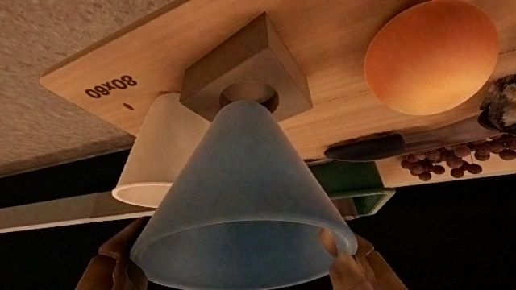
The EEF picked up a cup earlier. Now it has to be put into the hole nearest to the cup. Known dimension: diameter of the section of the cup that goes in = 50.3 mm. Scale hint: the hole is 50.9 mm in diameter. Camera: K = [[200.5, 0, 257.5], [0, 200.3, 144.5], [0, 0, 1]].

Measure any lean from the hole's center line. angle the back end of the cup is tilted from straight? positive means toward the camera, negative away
+18°
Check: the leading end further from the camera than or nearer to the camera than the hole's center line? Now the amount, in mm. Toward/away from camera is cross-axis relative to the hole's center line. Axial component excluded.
11.5 mm nearer
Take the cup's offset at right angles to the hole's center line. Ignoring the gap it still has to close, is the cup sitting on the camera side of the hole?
Yes
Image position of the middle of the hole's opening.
[249, 103]
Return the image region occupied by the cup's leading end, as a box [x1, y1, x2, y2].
[215, 99, 273, 145]
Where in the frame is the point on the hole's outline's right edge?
[279, 102]
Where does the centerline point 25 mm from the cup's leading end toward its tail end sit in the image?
[245, 148]
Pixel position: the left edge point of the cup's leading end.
[215, 125]
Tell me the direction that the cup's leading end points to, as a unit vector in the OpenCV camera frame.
[-0.06, -0.69, 0.73]
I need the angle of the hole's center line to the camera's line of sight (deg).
49
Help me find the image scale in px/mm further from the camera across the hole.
0.8
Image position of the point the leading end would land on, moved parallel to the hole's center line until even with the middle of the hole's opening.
[244, 93]
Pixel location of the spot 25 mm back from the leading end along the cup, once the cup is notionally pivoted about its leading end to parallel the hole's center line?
[245, 155]
